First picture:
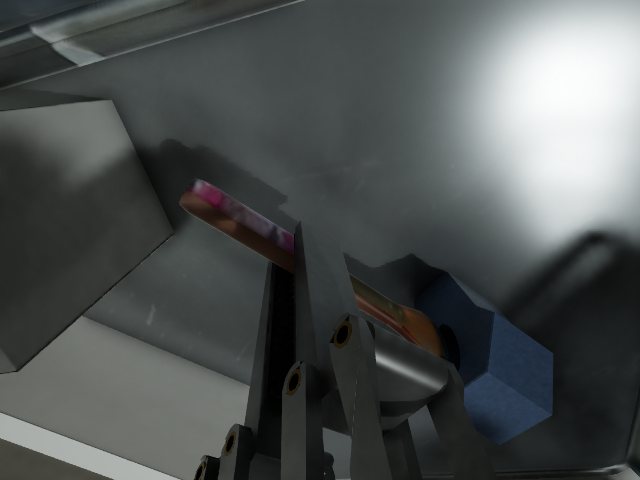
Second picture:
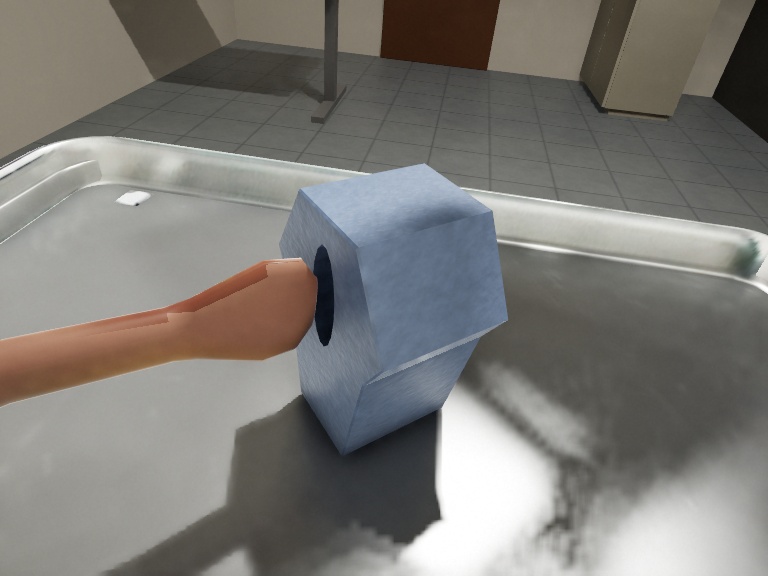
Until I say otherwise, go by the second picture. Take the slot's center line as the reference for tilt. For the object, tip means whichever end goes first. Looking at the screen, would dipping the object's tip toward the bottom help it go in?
No

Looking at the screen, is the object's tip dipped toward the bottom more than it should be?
Yes

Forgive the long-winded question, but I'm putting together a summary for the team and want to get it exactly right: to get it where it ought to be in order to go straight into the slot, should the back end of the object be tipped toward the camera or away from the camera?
Away
